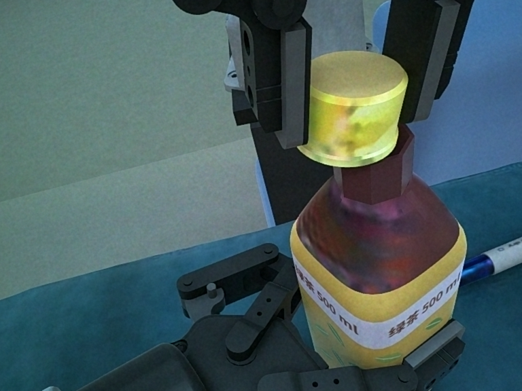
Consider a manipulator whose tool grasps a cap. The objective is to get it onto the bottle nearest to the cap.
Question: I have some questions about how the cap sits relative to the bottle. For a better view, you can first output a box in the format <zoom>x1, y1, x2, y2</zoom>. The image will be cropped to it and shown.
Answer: <zoom>260, 10, 490, 240</zoom>
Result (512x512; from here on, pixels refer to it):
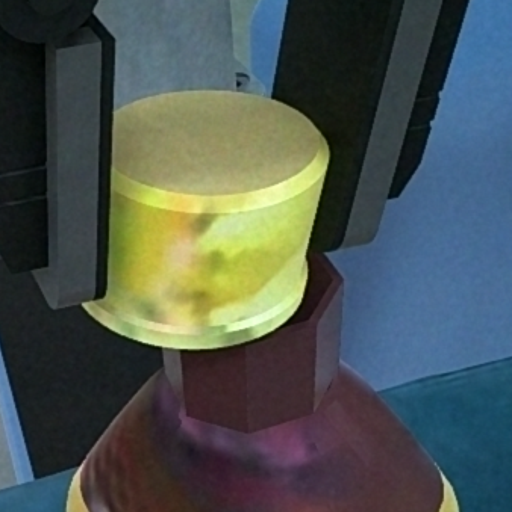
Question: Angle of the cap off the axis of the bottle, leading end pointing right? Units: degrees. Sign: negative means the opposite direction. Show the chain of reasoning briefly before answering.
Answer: Leading end at (186, 279)
20 mm back along its center line: (200, 156)
If it were straight, that would be at (177, 162)
The difference has a component of 23.0 px right
At about 7.74 px/mm, that's 23.0 / 7.74 = 3.0 mm
Its top leans asin(3.0 / 20) = 9° that way, so its leading end points left
Answer: -9
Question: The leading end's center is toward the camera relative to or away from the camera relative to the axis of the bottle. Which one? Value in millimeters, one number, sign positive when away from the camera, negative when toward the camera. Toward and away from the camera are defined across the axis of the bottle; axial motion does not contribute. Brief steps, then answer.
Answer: Leading end at (186, 279), bottle at (246, 281)
Gap along the axis ≈ 6.4 mm
Pushed straight on, it lands at (188, 311)
Its miss has a component of 25.9 px toward the camera
Scale that way ≈ 4.36 px/mm
Offset = 25.9 / 4.36 = 5.9 mm
Answer: -5.9
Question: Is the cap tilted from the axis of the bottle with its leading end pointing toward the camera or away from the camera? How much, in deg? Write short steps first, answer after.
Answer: If it were straight, the cap would be seen about 50° from end-on
It's seen about 54° from end-on
Its top leans 54 - 50 = 4° away from the camera, so its leading end points toward the camera
Answer: Toward, 4°
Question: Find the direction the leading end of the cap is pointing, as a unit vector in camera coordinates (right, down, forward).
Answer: [0.03, 0.72, 0.70]
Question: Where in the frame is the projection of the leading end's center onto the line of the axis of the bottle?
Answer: (246, 248)
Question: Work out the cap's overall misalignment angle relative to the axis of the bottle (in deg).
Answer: 9°
